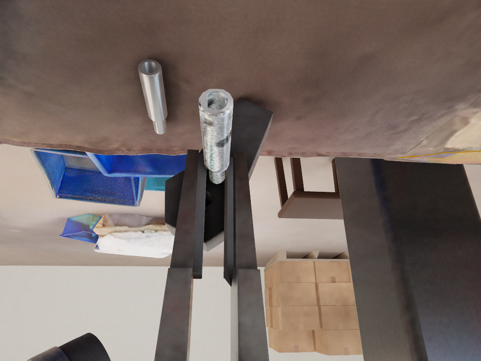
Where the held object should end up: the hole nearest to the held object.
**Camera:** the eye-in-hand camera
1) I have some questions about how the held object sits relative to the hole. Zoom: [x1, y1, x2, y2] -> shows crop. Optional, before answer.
[180, 120, 280, 220]
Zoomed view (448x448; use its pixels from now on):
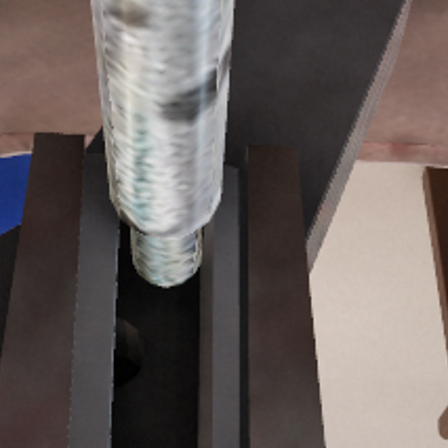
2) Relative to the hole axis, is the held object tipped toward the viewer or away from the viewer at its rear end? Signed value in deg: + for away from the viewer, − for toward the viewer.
-1
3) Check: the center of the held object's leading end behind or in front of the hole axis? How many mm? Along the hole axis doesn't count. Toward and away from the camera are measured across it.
6.8 mm behind
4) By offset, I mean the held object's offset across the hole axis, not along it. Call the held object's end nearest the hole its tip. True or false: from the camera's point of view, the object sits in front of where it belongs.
False
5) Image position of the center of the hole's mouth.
[106, 352]
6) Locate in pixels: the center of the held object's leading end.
[167, 257]
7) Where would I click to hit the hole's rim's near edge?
[109, 389]
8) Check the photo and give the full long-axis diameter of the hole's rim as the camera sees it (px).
78
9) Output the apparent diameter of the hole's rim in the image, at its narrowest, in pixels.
72
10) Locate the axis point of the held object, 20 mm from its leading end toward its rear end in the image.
[165, 153]
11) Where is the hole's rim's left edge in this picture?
[66, 356]
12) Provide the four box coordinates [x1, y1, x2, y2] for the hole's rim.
[67, 316, 144, 389]
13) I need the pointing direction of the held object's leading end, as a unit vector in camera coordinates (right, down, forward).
[-0.06, 0.38, 0.92]
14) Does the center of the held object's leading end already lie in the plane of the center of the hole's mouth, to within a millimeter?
no
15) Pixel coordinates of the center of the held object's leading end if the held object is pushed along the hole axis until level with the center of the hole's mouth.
[167, 276]
